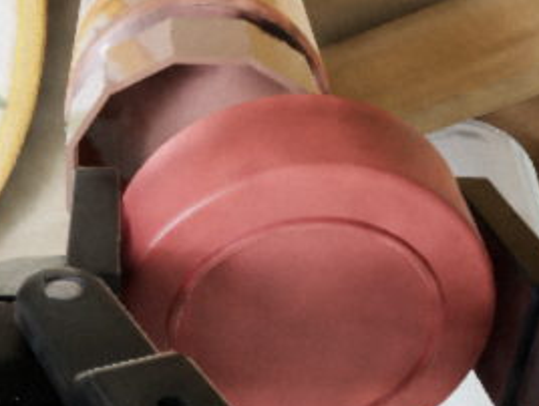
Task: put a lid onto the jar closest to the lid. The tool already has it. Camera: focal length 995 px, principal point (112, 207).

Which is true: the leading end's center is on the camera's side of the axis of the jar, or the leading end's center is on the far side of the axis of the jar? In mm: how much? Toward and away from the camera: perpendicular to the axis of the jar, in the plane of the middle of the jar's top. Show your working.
Leading end at (284, 251), jar at (202, 182)
Gap along the axis ≈ 20.1 mm
Pushed straight on, it lands at (270, 185)
Its miss has a component of 13.9 px away from the camera
Scale that way ≈ 4.8 px/mm
Offset = 13.9 / 4.8 = 2.9 mm
Answer: far side, 2.9 mm

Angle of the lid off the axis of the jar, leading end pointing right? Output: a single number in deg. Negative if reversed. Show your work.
Leading end at (284, 251)
20 mm back along its center line: (305, 333)
If it were straight, that would be at (302, 332)
The difference has a component of 2.8 px right
At about 7.1 px/mm, that's 2.8 / 7.1 = 0.4 mm
Its rear end leans asin(0.4 / 20) = 1° that way, so its leading end points left
Answer: -1

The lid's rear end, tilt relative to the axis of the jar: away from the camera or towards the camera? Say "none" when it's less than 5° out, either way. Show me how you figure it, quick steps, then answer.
Leading end at (284, 251)
20 mm back along its center line: (305, 333)
If it were straight, that would be at (302, 332)
The difference has a component of 0.8 px away from the camera
At about 5.35 px/mm, that's 0.8 / 5.35 = 0.1 mm
Its rear end leans asin(0.1 / 20) = 0° that way
Answer: none
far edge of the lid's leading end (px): (302, 380)
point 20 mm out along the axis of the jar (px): (210, 248)
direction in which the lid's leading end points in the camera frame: [0.00, -0.55, 0.84]
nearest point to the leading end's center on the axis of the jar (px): (210, 248)
